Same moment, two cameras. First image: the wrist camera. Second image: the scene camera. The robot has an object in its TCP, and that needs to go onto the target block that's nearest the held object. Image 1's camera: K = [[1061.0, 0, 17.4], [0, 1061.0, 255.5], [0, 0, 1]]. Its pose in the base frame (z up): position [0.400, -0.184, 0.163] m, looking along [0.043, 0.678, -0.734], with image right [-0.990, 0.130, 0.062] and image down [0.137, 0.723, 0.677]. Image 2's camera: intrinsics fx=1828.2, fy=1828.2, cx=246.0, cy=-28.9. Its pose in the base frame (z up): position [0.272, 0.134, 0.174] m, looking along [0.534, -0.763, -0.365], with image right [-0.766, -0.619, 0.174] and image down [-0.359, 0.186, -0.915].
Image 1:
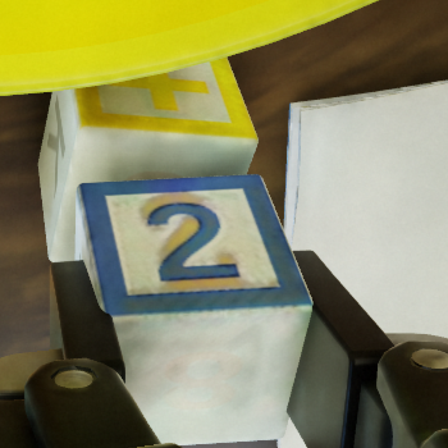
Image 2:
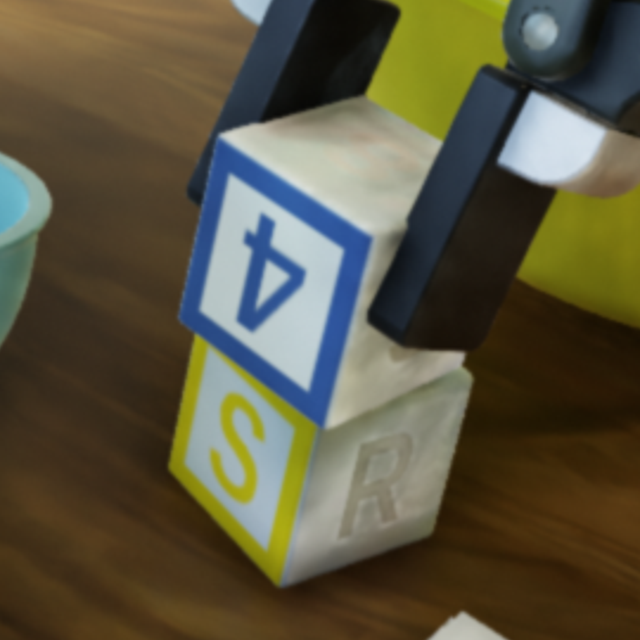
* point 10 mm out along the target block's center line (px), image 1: [159, 245]
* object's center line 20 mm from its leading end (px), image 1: [184, 332]
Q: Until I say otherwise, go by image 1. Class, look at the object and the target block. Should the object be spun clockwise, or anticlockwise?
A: clockwise
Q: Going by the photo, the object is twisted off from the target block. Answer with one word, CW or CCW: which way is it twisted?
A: CCW
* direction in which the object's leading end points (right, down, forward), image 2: [-0.18, 0.91, 0.36]
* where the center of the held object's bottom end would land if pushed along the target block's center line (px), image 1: [160, 234]
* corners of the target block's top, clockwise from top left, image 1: [77, 125], [262, 139], [213, 275], [47, 265]
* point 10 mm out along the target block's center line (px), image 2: [349, 282]
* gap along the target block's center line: 0.28 cm
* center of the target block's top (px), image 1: [150, 205]
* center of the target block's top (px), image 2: [336, 340]
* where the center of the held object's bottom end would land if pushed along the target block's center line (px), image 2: [316, 361]
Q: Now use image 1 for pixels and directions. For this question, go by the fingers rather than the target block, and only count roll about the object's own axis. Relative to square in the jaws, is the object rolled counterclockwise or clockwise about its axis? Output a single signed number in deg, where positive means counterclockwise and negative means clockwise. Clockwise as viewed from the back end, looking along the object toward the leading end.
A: +1
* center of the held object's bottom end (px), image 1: [162, 245]
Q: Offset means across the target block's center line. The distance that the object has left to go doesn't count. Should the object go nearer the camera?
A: Yes
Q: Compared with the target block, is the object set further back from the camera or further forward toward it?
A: Further back
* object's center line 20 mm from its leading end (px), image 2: [348, 223]
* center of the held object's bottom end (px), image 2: [319, 345]
